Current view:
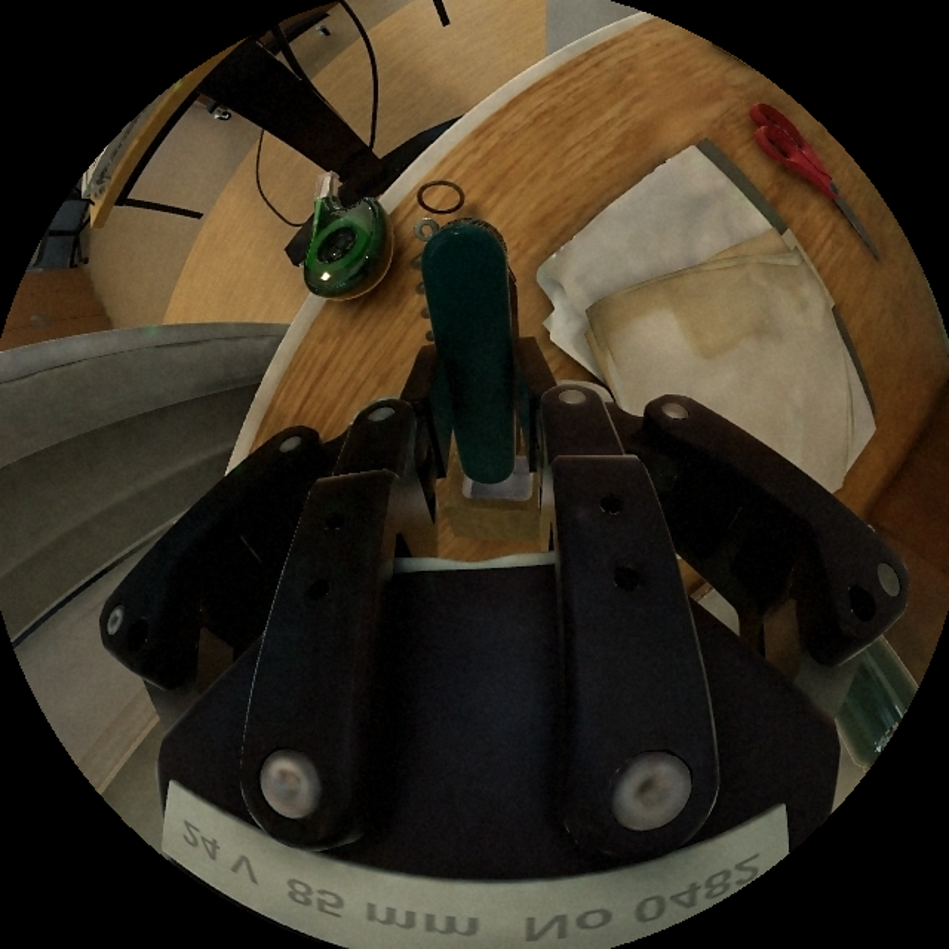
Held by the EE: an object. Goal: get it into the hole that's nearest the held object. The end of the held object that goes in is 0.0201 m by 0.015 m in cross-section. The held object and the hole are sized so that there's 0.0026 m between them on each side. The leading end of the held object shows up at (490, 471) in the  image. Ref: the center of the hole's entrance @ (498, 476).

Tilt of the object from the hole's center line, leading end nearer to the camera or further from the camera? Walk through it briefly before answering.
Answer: If it were straight, the object would be seen about 37° from end-on
It's seen about 39° from end-on
Its back end leans 39 - 37 = 2° further from the camera, so its leading end points nearer to the camera
So: nearer
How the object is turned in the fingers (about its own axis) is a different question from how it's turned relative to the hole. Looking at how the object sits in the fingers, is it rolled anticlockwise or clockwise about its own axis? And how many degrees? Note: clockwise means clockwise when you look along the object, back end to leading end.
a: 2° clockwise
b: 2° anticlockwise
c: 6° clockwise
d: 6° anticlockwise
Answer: c
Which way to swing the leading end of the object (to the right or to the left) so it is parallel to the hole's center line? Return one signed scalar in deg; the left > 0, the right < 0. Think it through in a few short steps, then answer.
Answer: Leading end at (490, 471)
50 mm back along its center line: (476, 362)
If it were straight, that would be at (479, 366)
The difference has a component of 2.4 px to the left
At about 3.5 px/mm, that's 2.4 / 3.5 = 0.7 mm
Its back end leans asin(0.7 / 50) = 1° that way, so its leading end points to the right
So: 1
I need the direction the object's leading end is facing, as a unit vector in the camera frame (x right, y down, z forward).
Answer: [0.11, 0.62, 0.77]
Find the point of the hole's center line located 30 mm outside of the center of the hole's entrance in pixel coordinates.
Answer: (494, 423)
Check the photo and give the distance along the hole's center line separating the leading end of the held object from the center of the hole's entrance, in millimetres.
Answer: 4.1
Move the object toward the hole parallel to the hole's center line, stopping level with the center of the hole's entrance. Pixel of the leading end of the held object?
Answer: (491, 477)
